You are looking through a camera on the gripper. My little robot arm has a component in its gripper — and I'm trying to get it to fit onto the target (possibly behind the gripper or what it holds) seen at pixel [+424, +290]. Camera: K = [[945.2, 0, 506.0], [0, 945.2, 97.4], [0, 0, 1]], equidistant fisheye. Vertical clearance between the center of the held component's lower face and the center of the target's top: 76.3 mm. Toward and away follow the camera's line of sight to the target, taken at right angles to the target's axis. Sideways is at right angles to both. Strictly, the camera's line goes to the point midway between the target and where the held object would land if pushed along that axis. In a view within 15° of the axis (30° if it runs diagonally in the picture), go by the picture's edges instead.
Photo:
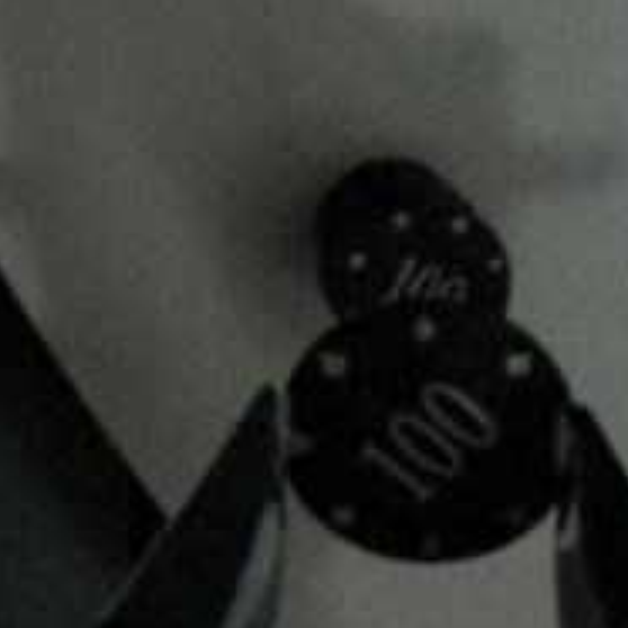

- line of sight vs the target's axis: 26.1°
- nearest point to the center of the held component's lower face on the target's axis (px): [542, 496]
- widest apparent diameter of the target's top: 182 px
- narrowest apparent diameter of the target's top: 162 px

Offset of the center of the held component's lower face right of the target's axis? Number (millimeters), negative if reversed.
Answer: -10

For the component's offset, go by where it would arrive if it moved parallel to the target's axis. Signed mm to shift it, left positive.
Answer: -10 mm
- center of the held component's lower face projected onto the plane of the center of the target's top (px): [346, 237]

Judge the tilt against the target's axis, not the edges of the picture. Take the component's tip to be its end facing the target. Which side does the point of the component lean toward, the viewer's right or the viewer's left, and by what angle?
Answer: The viewer's right, 11.4°

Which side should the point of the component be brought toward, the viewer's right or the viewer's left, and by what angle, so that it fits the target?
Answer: The viewer's left, 11.4°
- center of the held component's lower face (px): [427, 433]
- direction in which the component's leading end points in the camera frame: [-0.06, -0.15, 0.99]
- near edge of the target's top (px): [387, 212]

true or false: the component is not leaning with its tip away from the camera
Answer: false

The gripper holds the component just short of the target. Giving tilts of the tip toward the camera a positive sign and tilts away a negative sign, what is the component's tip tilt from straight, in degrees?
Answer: -7.9°

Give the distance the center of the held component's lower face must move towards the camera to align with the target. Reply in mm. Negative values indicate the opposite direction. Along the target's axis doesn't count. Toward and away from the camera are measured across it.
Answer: -18

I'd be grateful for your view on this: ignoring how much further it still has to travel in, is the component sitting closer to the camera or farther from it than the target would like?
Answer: closer
